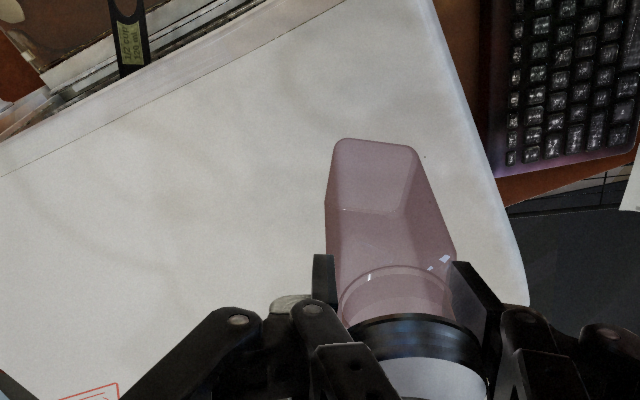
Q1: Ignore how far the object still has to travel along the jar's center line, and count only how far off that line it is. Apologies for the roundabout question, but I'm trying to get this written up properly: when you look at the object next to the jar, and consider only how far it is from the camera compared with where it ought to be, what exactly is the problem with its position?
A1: It's too close to the camera

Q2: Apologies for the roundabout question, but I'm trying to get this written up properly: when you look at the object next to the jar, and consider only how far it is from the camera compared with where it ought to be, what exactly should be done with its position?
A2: Move it farther from the camera

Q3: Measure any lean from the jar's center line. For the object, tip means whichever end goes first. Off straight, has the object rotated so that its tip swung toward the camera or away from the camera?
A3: Toward the camera

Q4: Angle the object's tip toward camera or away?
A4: away

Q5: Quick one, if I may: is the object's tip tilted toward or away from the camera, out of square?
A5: Toward

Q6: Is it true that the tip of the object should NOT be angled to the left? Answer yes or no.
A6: no

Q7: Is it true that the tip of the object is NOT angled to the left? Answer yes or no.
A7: yes

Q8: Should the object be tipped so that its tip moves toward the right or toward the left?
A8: Its tip should move toward the left.
